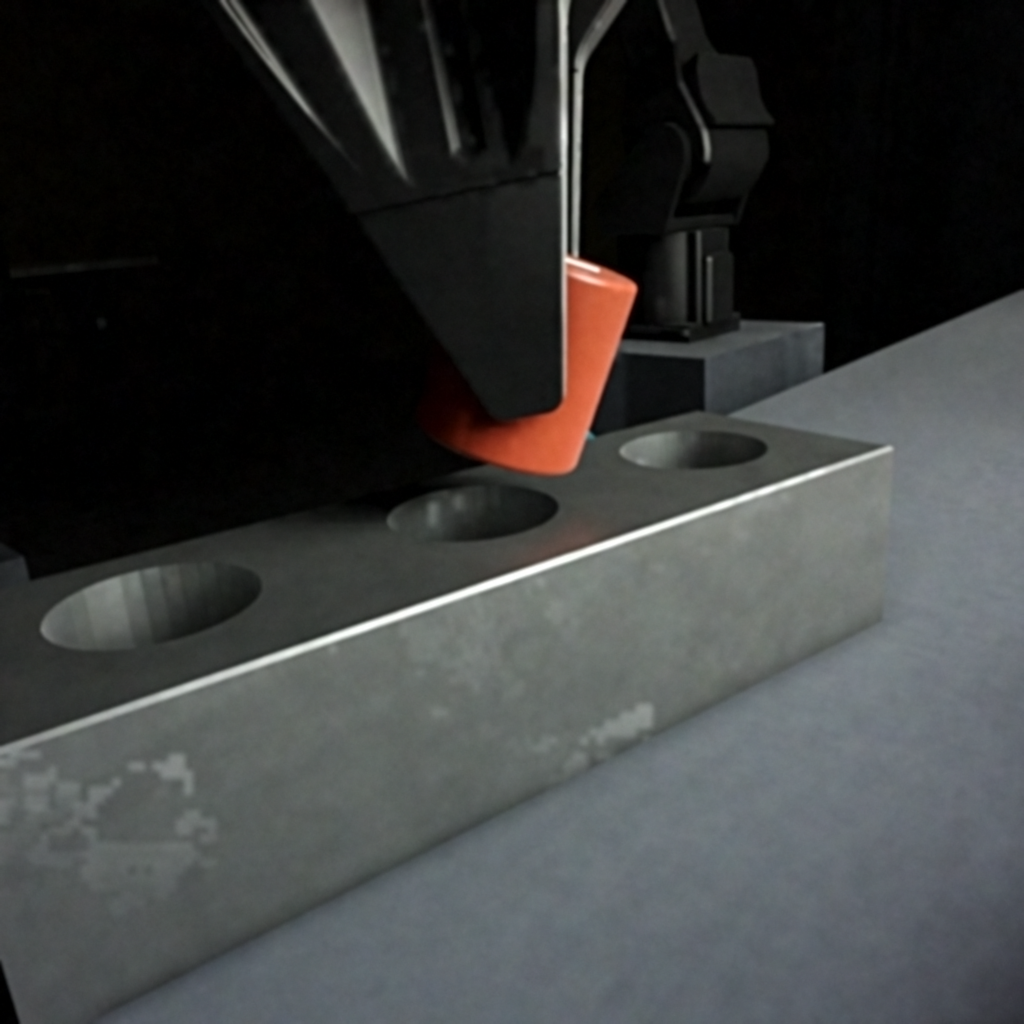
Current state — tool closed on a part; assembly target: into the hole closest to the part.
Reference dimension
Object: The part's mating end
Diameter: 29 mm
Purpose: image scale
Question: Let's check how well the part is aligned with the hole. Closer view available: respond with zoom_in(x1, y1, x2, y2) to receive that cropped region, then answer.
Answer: zoom_in(250, 250, 640, 640)
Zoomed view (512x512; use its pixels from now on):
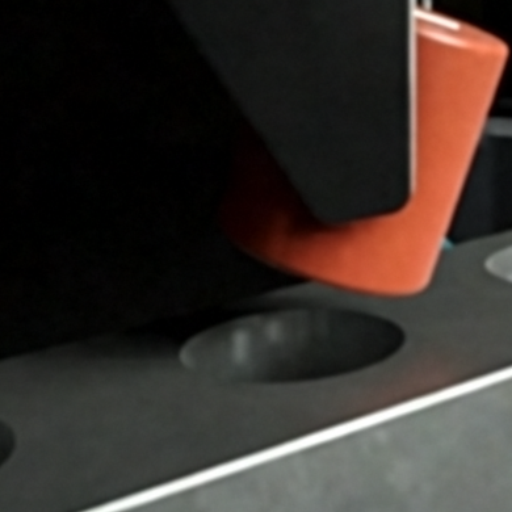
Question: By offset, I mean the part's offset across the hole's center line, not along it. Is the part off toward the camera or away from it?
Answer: away
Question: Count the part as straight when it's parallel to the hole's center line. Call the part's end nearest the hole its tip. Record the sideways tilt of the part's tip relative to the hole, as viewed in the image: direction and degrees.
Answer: Left, 21.6°
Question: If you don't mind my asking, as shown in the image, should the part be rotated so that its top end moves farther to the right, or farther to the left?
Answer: Its top end should move 21.6° farther to the left.
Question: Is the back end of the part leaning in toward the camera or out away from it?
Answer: toward
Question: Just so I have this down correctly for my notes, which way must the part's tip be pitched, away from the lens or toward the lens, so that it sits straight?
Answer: Toward
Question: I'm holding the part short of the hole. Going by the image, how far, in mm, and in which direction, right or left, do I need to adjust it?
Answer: 5 mm, left
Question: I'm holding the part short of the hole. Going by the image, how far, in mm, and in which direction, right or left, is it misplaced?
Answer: 5 mm, right
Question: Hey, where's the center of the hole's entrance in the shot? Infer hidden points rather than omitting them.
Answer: (293, 343)
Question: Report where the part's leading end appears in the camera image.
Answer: (322, 252)
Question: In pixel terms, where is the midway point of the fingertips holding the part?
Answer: (371, 190)
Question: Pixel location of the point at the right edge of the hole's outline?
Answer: (406, 334)
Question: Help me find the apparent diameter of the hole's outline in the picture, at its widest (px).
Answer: 226 px
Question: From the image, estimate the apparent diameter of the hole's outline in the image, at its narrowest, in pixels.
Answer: 72 px
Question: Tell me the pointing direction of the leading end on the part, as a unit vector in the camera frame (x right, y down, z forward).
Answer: [-0.31, 0.89, 0.34]
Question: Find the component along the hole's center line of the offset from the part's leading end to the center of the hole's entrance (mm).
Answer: 11 mm
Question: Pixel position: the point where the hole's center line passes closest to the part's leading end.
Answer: (286, 260)
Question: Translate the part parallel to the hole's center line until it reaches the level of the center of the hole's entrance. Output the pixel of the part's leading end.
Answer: (328, 333)
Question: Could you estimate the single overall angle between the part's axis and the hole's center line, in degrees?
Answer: 21.8°
